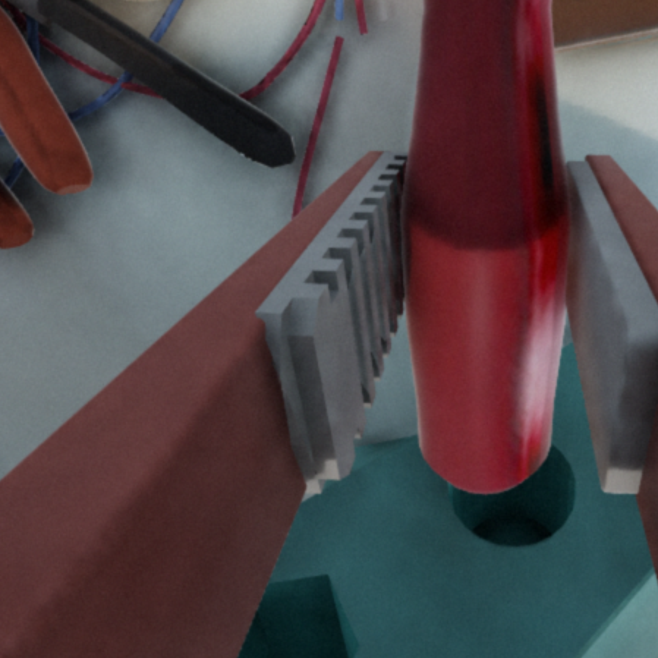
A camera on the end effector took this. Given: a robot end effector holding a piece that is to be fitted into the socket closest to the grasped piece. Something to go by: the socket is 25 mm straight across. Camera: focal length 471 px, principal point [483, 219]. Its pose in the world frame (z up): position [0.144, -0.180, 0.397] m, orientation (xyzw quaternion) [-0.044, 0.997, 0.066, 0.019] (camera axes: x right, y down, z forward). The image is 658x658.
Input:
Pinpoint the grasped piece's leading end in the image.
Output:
[484, 452]
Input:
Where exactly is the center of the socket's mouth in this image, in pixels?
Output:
[511, 481]
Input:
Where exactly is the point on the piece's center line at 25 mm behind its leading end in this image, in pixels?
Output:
[485, 329]
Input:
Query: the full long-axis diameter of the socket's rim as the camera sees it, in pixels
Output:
129 px
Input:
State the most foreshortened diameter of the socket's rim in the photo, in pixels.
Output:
116 px
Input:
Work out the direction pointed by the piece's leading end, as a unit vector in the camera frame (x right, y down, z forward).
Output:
[0.00, 0.94, 0.33]
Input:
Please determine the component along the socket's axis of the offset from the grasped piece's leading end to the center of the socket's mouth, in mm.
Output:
14 mm
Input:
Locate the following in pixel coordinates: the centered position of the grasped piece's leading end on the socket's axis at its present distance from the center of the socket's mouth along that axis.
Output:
[511, 427]
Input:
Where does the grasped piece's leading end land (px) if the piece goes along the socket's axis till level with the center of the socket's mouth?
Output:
[486, 507]
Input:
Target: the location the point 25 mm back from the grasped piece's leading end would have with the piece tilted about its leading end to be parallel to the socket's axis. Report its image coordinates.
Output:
[481, 335]
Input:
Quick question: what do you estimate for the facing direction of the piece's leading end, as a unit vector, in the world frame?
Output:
[-0.07, 0.98, -0.21]
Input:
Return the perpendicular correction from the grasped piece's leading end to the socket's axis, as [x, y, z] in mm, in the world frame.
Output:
[-4.6, -2.0, -5.3]
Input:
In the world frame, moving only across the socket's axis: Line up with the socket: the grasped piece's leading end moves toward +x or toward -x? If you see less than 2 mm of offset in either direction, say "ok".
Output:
-x
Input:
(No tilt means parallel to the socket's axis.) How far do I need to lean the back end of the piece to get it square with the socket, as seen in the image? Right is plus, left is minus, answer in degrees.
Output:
-1.5°
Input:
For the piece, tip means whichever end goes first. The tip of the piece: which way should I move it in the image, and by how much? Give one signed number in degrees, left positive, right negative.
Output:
-1.5°
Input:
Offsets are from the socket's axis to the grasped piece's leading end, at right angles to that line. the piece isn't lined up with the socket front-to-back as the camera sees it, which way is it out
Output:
forward, toward the camera
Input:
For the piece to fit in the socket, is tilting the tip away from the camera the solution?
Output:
Yes
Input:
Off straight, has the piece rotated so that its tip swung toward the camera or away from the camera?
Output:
Toward the camera
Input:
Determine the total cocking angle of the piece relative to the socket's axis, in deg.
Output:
4.0°
